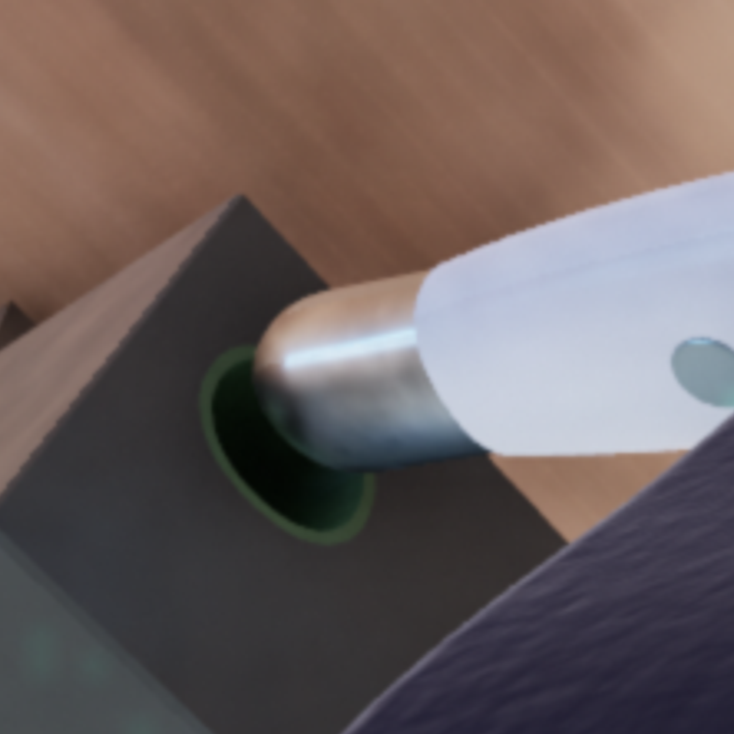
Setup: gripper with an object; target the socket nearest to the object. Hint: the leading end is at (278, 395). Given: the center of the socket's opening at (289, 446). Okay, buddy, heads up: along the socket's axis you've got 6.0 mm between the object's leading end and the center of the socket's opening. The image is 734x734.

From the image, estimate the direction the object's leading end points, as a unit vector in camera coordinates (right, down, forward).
[-0.82, 0.18, 0.54]

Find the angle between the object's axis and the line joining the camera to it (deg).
45°

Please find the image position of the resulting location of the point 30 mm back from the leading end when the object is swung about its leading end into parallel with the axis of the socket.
(604, 206)

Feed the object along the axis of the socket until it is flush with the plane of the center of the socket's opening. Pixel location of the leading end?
(221, 428)

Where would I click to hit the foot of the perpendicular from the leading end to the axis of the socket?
(346, 414)

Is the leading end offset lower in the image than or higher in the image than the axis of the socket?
Higher

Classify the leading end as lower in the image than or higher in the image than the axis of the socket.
Higher

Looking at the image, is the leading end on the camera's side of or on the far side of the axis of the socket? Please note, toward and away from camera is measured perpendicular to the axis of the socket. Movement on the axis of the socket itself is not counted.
Camera's side

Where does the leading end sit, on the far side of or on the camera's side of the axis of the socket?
Camera's side

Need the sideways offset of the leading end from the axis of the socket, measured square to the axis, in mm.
5.9 mm
